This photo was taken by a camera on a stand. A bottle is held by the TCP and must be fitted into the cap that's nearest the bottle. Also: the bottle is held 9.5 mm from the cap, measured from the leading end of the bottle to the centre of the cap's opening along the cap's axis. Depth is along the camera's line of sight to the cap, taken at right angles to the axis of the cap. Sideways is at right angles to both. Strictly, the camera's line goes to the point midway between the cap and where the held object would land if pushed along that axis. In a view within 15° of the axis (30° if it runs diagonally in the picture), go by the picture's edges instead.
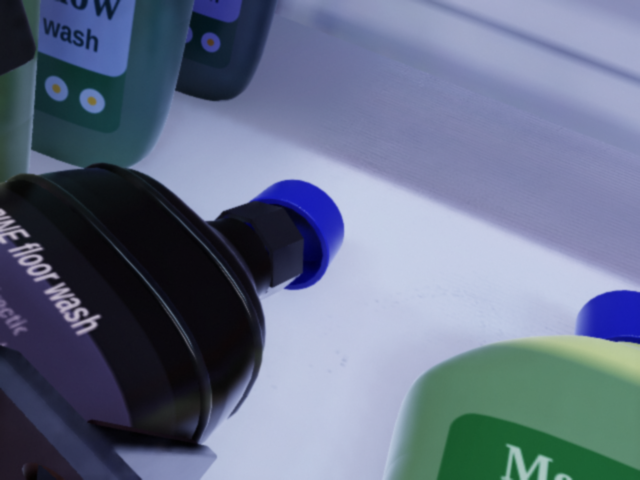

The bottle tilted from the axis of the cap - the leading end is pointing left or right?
right
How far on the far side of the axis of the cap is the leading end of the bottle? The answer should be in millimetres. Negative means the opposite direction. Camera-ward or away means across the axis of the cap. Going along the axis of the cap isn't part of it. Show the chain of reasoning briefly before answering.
Leading end at x=268, y=245, cap at x=279, y=245
Gap along the axis ≈ 9.5 mm
Pushed straight in, it lands at x=282, y=230
Its miss has a component of 13.2 px closer to the camera
Scale that way ≈ 2.52 px/mm
Offset = 13.2 / 2.52 = 5.2 mm
So: -5.2
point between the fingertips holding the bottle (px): x=52, y=370
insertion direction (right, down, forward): [0.39, -0.47, 0.79]
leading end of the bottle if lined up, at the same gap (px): x=265, y=260
